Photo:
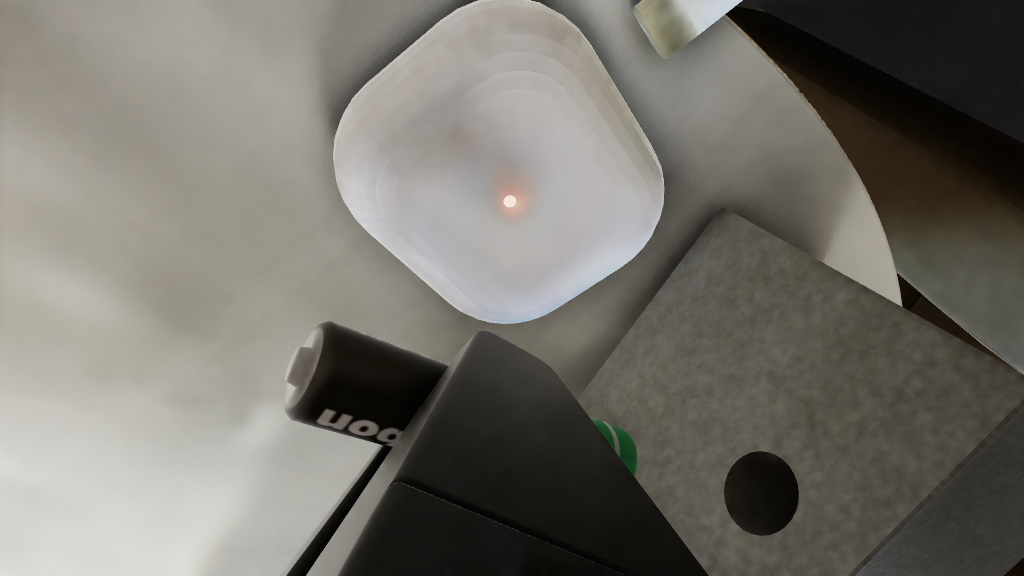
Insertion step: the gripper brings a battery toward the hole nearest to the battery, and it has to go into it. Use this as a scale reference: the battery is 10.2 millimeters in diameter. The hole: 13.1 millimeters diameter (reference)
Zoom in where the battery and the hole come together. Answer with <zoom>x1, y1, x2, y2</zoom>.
<zoom>550, 216, 910, 576</zoom>
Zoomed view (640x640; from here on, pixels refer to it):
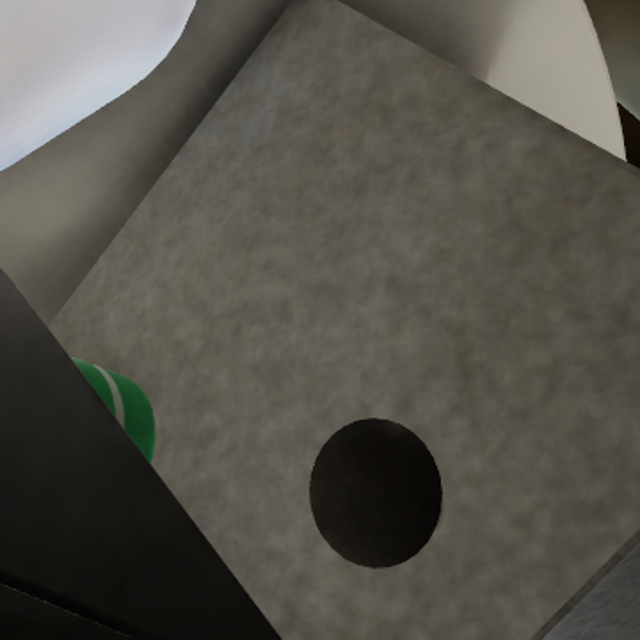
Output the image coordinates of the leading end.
(109,443)
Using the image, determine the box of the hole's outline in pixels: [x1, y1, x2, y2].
[309, 418, 441, 568]
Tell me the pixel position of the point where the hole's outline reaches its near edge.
(440,513)
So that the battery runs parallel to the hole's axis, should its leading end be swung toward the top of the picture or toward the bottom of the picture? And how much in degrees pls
down, 1°
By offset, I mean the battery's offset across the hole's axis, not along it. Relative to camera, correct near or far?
Near
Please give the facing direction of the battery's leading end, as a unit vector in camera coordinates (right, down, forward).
[0.79, 0.37, 0.49]
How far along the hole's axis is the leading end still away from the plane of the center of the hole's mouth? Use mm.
31.8 mm
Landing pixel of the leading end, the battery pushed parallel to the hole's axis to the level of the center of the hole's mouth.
(355,525)
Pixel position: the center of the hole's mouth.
(372,491)
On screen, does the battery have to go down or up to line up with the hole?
Up
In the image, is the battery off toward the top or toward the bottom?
Bottom
